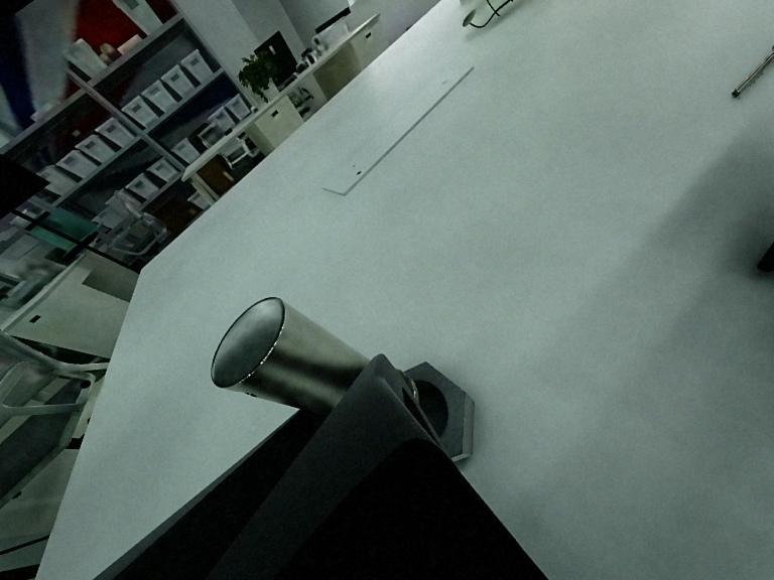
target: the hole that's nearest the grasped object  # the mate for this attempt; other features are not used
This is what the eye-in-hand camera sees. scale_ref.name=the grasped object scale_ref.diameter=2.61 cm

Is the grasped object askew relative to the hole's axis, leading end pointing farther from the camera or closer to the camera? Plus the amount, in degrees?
Closer, 1 degree
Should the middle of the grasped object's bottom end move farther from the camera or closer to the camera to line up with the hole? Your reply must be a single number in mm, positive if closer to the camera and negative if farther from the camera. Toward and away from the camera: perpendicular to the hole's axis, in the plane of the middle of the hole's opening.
5
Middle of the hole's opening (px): [418, 410]
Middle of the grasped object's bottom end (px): [388, 402]
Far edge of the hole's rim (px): [393, 400]
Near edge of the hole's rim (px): [447, 422]
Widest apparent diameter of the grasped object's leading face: 73 px
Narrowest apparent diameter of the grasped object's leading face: 58 px
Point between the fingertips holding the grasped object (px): [362, 385]
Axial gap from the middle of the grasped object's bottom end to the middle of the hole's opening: 21 mm
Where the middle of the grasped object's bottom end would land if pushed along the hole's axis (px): [408, 410]
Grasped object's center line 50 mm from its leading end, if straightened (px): [296, 365]
